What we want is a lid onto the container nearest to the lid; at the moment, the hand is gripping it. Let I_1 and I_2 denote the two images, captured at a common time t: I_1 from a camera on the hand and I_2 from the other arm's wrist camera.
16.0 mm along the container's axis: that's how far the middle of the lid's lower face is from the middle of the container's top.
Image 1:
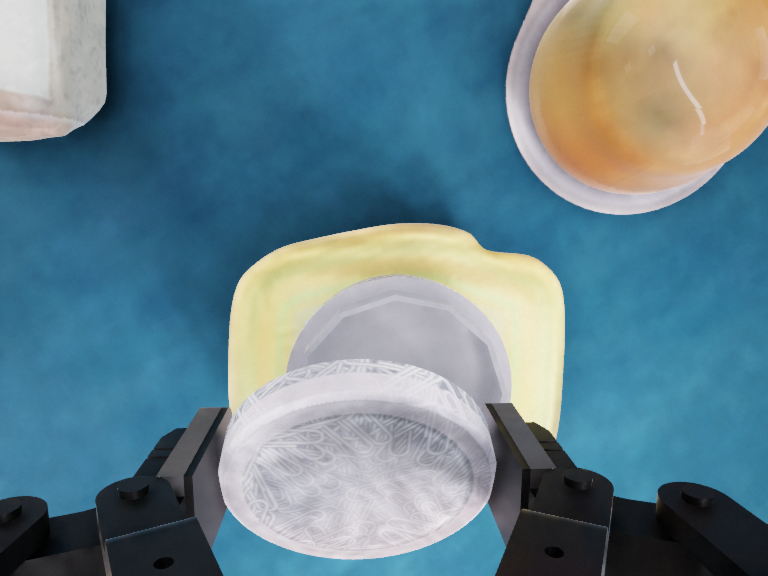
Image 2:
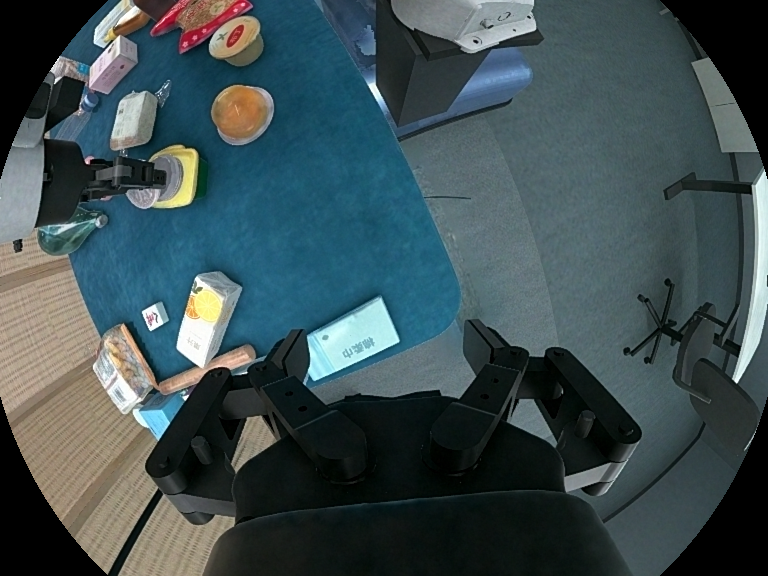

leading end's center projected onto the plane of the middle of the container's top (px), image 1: [358, 427]
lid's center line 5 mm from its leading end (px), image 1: [358, 471]
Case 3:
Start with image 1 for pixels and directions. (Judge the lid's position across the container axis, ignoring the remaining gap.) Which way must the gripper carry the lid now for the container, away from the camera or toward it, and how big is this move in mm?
Toward the camera, 6 mm.
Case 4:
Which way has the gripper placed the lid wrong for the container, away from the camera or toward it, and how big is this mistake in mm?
Away from the camera, 6 mm.
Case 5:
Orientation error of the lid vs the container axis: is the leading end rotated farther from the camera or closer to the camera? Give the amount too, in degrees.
closer, 28°
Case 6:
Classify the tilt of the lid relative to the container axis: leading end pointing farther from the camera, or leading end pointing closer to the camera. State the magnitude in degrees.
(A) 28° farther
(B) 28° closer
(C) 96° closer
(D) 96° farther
B
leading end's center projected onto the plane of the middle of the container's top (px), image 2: [151, 183]
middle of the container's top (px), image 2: [157, 177]
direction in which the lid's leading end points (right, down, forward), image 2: [-0.01, -0.67, 0.74]
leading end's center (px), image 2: [143, 183]
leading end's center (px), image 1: [358, 453]
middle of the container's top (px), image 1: [401, 400]
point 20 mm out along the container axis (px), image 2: [146, 175]
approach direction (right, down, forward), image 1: [-0.04, -0.17, 0.98]
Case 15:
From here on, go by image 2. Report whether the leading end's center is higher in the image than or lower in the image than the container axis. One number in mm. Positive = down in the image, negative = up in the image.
9
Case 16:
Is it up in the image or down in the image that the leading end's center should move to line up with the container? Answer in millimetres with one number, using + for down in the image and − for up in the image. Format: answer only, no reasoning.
-9
